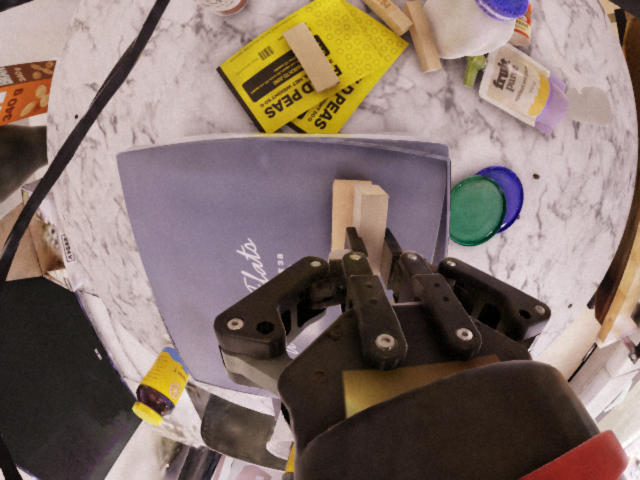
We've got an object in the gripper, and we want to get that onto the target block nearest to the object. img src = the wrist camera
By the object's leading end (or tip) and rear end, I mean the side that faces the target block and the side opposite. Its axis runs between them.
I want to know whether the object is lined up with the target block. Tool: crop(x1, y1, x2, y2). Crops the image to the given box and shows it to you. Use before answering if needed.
crop(270, 130, 470, 330)
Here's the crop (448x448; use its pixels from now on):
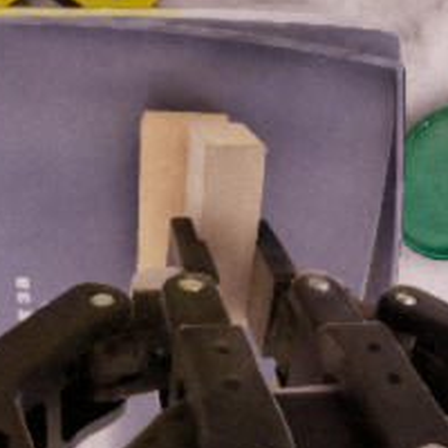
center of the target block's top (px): (179, 244)
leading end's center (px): (207, 249)
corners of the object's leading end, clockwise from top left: (189, 121), (242, 122), (220, 358), (174, 359)
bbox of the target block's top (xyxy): [134, 121, 231, 347]
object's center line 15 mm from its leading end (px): (216, 272)
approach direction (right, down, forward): [0.11, -0.44, 0.89]
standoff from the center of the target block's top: 9.0 mm
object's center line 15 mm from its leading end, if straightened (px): (208, 274)
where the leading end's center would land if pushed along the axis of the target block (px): (206, 236)
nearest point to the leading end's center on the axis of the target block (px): (178, 257)

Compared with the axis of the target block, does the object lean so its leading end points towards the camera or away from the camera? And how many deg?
3° away

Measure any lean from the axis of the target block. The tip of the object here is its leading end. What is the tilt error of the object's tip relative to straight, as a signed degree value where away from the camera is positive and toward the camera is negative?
+3°

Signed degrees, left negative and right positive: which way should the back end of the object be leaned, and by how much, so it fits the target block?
-8°

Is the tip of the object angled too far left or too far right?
Too far left

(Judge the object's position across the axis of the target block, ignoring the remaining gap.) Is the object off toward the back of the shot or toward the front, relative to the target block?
Toward the front

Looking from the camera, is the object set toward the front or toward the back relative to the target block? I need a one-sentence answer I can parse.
It is set toward the front.
